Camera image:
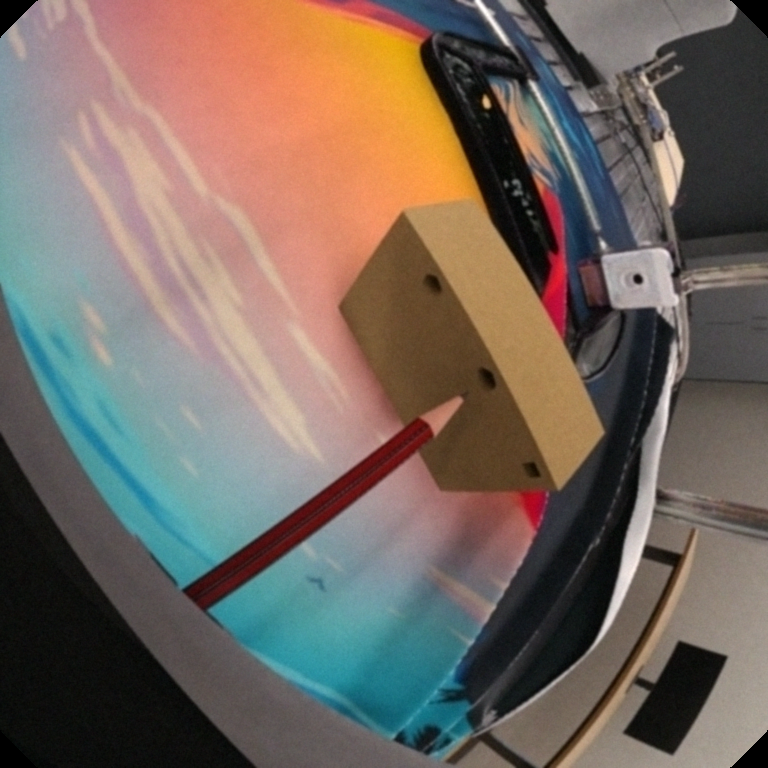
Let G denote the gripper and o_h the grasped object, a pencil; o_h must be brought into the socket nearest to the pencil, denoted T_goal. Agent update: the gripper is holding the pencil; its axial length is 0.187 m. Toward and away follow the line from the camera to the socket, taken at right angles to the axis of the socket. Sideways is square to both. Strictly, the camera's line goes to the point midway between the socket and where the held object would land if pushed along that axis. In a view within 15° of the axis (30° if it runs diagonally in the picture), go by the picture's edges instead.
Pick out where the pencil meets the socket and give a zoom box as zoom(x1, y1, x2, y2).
zoom(380, 350, 510, 480)
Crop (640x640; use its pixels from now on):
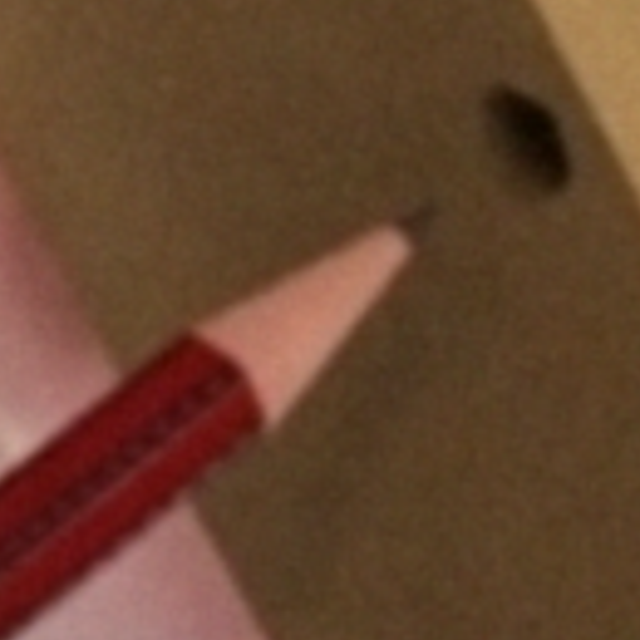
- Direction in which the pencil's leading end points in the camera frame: [0.73, -0.50, 0.46]
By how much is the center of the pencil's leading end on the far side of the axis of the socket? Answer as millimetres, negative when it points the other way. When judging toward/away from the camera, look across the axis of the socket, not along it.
2.2
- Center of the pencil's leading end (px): (438, 204)
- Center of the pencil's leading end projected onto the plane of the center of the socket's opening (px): (500, 162)
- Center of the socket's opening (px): (518, 146)
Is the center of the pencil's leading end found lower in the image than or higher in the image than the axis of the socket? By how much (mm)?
0.2 mm lower
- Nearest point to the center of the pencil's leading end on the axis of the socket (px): (456, 188)
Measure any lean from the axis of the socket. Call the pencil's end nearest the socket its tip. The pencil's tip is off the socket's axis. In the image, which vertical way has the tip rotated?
Up
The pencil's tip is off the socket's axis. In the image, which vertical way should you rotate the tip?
Down
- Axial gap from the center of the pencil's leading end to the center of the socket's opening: 5.7 mm
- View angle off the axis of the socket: 48 degrees
